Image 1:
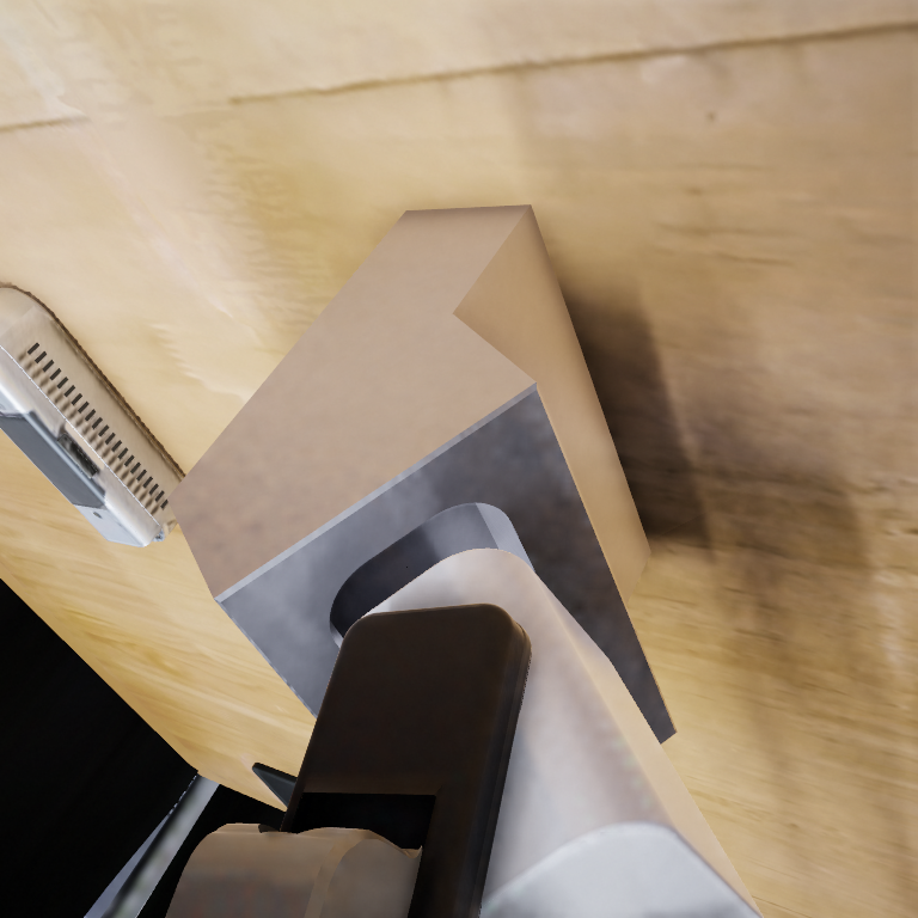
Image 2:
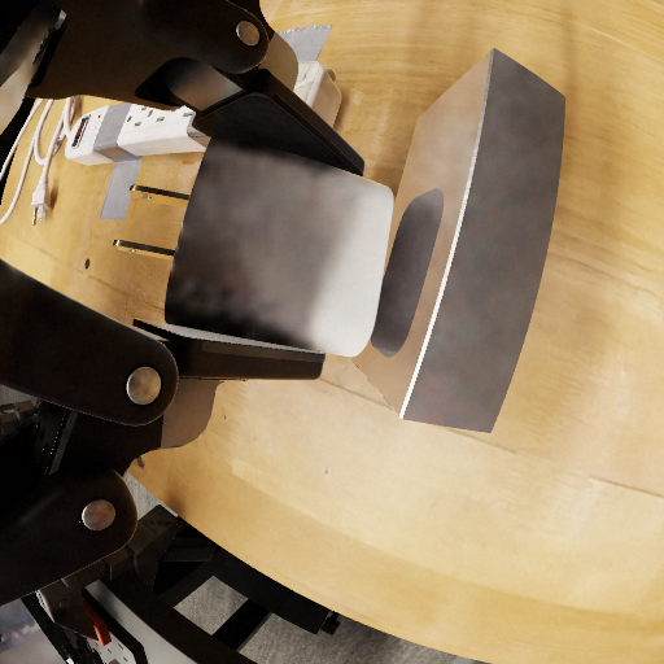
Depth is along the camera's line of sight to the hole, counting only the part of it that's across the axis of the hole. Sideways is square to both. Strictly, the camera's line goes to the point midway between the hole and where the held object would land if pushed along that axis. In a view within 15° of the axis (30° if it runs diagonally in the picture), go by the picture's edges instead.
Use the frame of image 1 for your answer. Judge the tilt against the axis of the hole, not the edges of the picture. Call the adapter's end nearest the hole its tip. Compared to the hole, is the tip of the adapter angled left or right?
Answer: Right.

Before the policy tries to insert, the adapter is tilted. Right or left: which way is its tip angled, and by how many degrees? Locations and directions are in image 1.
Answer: Right, 10 degrees

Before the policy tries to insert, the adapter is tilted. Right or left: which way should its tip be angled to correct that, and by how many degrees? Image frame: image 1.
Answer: Left, 10 degrees

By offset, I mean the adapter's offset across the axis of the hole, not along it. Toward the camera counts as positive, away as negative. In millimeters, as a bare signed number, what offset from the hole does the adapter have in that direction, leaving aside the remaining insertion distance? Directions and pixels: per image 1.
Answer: 3.6

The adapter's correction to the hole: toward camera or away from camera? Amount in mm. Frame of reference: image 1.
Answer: Away from camera, 3.6 mm.

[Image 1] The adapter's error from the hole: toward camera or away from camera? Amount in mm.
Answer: Toward camera, 3.6 mm.

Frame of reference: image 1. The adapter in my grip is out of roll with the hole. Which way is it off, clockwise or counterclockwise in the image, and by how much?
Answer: Counterclockwise, by 10°.

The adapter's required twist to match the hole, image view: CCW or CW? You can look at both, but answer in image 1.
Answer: CW
